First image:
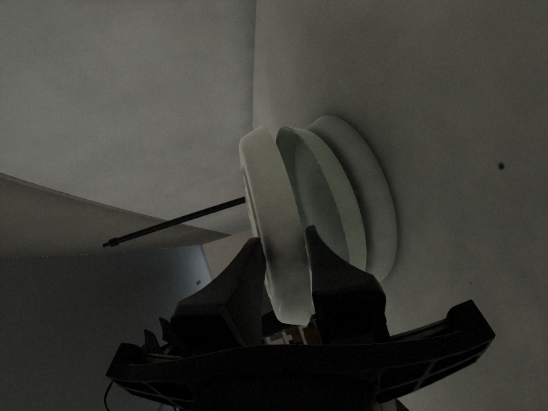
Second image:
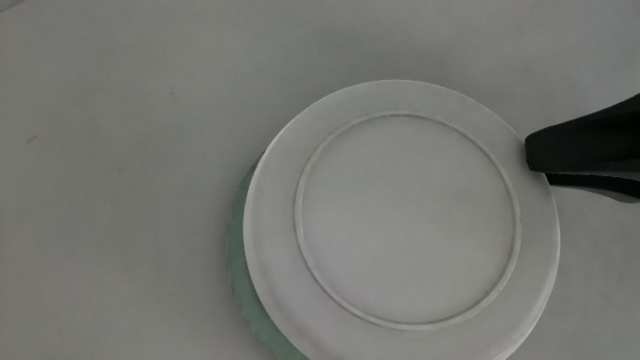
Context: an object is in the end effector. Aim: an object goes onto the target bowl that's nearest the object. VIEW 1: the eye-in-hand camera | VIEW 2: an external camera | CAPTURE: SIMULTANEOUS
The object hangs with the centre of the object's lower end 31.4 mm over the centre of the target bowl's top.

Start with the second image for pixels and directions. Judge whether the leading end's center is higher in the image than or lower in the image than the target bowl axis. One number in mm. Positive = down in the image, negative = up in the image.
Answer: -9

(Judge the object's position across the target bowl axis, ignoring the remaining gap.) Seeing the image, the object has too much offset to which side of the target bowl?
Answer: The right

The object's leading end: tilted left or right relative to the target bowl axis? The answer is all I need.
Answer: Right

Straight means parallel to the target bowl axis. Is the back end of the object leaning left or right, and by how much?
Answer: Left, 2°

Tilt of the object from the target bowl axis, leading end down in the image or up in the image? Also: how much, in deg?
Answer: 6° down

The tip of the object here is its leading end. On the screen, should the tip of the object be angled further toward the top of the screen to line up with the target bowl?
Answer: Yes
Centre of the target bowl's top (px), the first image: (305, 217)
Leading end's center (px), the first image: (278, 226)
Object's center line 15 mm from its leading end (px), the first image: (262, 230)
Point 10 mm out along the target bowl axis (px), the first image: (296, 220)
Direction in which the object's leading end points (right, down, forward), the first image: [0.97, -0.20, 0.14]
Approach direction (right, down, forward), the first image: [0.95, -0.30, 0.13]
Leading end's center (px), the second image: (399, 220)
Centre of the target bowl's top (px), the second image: (366, 240)
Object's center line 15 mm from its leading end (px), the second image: (404, 214)
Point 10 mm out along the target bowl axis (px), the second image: (369, 239)
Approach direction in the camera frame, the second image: [-0.05, 0.23, 0.97]
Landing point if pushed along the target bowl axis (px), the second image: (388, 227)
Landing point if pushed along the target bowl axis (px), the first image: (309, 216)

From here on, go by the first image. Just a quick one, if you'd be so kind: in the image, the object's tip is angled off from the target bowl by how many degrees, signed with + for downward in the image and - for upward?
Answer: +6°
